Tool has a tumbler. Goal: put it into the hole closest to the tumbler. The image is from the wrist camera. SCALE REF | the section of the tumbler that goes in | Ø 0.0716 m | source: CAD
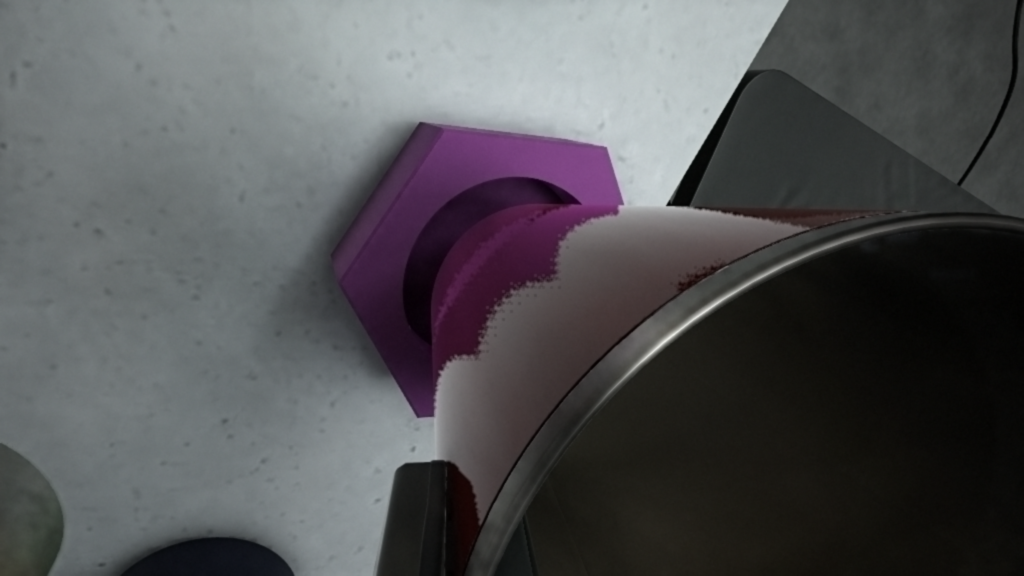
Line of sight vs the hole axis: 28°
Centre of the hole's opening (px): [510, 285]
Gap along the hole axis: 6.7 mm
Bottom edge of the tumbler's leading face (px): [535, 401]
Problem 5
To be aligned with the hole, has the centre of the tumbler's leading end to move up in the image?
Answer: Yes
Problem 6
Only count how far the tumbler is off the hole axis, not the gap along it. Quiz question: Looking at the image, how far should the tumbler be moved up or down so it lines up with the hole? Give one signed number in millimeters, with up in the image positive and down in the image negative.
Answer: +6.0 mm
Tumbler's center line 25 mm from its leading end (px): [554, 327]
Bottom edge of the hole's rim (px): [510, 381]
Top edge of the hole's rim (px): [510, 176]
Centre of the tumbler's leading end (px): [533, 306]
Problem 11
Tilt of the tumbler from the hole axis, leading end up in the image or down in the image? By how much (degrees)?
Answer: 7° down
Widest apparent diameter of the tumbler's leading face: 204 px
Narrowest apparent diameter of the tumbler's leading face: 191 px
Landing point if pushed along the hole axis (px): [526, 299]
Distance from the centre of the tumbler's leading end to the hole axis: 8.2 mm
